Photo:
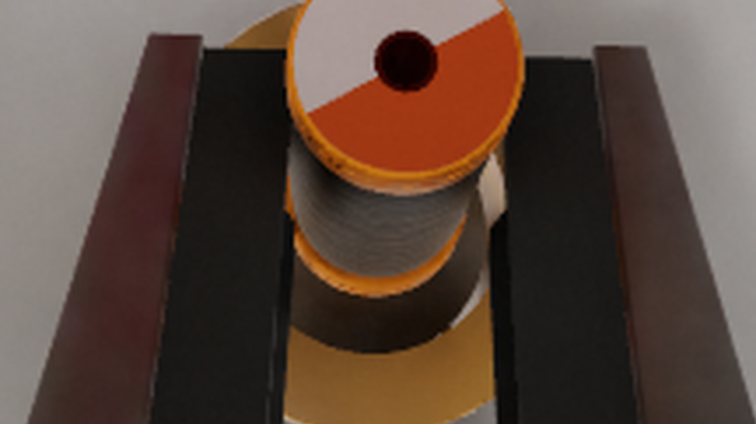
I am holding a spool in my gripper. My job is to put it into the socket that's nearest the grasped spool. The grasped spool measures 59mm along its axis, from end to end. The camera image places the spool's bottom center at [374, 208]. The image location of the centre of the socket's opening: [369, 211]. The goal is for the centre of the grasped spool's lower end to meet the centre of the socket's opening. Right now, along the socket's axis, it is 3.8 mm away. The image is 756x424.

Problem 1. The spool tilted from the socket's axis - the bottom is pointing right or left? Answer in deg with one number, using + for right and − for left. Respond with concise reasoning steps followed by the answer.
Bottom at [374, 208]
50 mm back along its center line: [400, 88]
If it were straight, that would be at [409, 147]
The difference has a component of 8.6 px left
At about 12.96 px/mm, that's 8.6 / 12.96 = 0.7 mm
Its top leans asin(0.7 / 50) = 1° that way, so its bottom points right
Final answer: 1
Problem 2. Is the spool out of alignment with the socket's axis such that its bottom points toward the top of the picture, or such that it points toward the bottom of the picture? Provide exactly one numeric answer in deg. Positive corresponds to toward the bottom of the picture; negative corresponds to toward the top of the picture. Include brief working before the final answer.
Bottom at [374, 208]
50 mm back along its center line: [400, 88]
If it were straight, that would be at [409, 147]
The difference has a component of 59.7 px toward the top of the picture
At about 12.89 px/mm, that's 59.7 / 12.89 = 4.6 mm
Its top leans asin(4.6 / 50) = 5° that way, so its bottom points toward the bottom of the picture
Final answer: 5
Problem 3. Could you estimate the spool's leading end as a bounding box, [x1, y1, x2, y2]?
[285, 121, 463, 296]
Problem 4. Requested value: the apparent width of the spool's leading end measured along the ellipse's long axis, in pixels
178 px
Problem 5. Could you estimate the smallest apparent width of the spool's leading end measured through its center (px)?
174 px
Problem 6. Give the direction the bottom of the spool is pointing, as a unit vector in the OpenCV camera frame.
[-0.05, 0.21, 0.98]
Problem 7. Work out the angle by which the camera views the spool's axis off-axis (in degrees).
11°
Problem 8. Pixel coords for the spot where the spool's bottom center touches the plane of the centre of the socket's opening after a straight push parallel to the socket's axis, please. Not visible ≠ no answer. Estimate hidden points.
[372, 211]
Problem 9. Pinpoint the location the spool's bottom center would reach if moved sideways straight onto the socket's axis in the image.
[371, 207]
